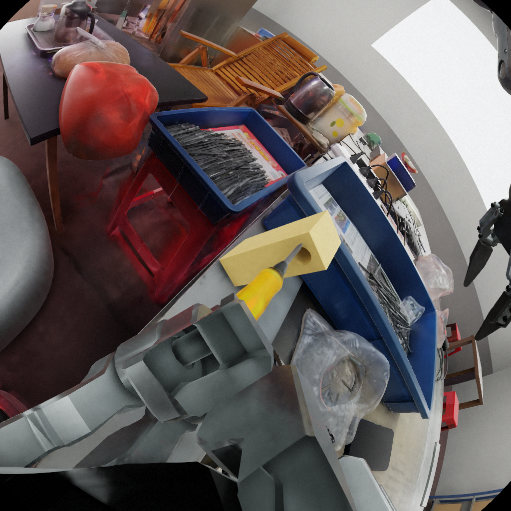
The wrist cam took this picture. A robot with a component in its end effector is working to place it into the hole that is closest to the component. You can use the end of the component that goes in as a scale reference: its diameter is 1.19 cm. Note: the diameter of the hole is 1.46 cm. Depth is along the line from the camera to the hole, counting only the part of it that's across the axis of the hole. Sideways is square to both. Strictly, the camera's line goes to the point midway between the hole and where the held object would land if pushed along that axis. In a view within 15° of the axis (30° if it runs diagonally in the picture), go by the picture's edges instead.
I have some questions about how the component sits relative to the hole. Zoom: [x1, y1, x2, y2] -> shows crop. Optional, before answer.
[240, 190, 340, 290]
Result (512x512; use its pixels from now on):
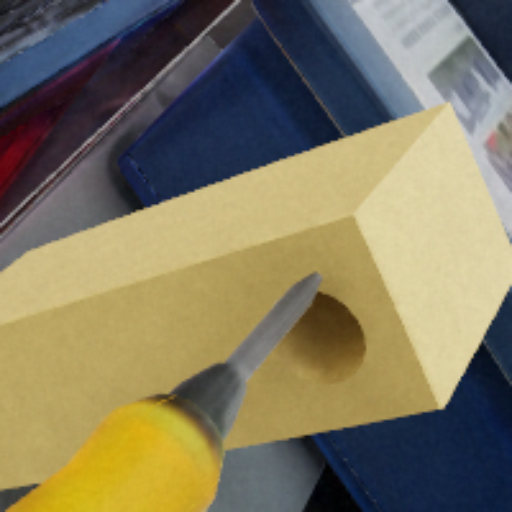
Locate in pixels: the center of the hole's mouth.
[315, 337]
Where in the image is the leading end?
[316, 277]
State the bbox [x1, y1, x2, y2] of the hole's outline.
[266, 289, 365, 384]
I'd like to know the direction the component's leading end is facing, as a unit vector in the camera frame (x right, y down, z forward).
[0.53, -0.48, 0.70]
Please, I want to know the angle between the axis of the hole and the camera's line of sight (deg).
37
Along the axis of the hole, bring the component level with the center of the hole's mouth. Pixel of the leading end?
[326, 265]
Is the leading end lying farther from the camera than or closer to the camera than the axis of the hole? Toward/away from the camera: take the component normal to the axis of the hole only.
Closer
